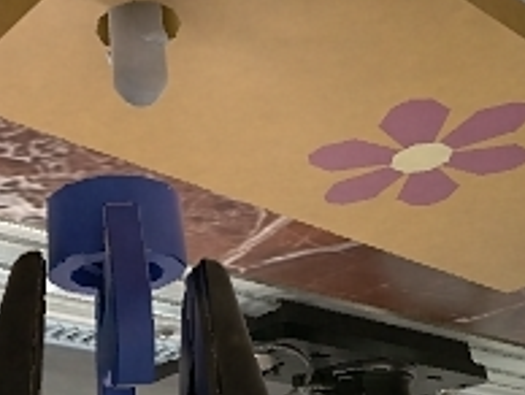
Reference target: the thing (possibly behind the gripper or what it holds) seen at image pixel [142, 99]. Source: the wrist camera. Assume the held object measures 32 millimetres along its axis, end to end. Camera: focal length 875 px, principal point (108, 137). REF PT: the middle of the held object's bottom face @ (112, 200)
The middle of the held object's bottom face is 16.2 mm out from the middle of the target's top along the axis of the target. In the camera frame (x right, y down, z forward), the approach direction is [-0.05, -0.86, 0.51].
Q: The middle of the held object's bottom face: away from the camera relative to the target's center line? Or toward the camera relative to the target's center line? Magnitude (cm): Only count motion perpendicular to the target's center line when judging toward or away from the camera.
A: away, 0.4 cm
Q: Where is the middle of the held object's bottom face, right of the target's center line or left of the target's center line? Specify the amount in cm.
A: left, 0.6 cm
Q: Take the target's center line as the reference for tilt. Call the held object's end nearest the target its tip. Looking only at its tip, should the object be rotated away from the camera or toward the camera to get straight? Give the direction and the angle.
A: Away from the camera, 3°
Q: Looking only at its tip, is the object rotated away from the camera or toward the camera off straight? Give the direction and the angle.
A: Toward the camera, 3°
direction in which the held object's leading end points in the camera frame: [-0.05, -0.89, 0.46]
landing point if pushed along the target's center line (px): (107, 115)
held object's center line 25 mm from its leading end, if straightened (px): (122, 355)
